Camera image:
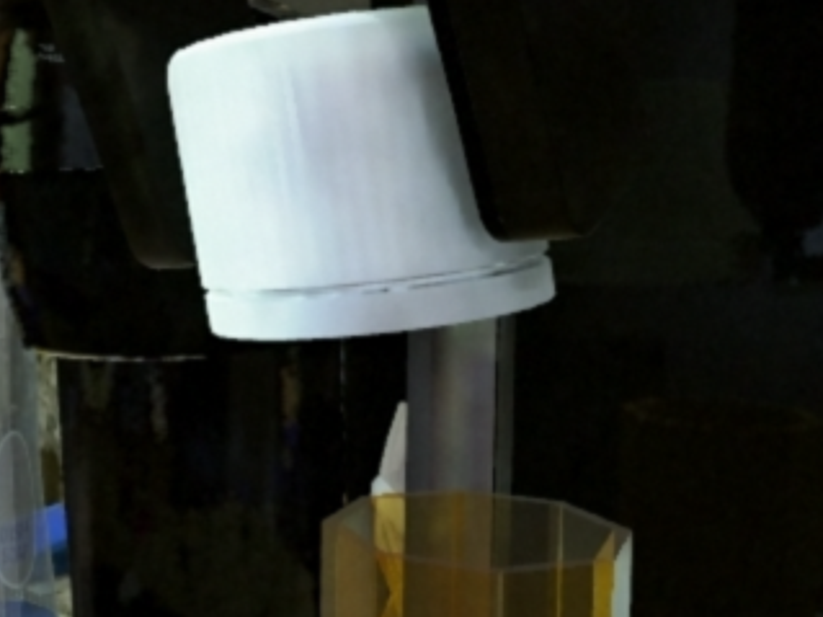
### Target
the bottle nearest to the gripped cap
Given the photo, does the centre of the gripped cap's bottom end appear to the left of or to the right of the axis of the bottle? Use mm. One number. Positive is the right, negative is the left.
-8.5

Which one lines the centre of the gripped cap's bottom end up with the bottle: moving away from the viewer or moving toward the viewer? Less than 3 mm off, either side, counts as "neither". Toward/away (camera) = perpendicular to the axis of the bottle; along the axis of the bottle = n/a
Toward

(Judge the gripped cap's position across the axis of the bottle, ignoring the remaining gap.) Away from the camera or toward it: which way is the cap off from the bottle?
away

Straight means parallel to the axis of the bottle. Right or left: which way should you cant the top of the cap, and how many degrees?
Right, 7 degrees

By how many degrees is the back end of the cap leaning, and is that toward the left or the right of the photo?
7°, toward the left.

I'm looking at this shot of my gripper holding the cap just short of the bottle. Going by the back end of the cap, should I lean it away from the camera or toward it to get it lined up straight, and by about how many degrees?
Away from the camera, 3°

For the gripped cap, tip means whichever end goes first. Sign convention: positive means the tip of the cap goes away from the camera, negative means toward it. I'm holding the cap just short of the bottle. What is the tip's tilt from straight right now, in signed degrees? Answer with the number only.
3

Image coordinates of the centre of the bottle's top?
(475, 525)

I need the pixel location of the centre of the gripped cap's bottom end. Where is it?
(380, 310)

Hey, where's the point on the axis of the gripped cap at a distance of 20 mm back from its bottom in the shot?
(355, 88)

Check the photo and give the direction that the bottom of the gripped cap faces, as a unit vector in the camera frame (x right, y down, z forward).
[0.12, 0.99, 0.09]

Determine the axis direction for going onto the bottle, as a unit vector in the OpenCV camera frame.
[-0.01, 1.00, 0.05]

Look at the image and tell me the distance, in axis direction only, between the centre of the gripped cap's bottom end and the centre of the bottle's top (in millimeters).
17.7 mm

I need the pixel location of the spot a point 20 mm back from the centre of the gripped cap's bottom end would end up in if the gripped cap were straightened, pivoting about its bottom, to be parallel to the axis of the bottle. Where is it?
(383, 87)

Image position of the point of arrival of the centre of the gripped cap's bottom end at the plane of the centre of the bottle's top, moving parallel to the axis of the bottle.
(377, 504)
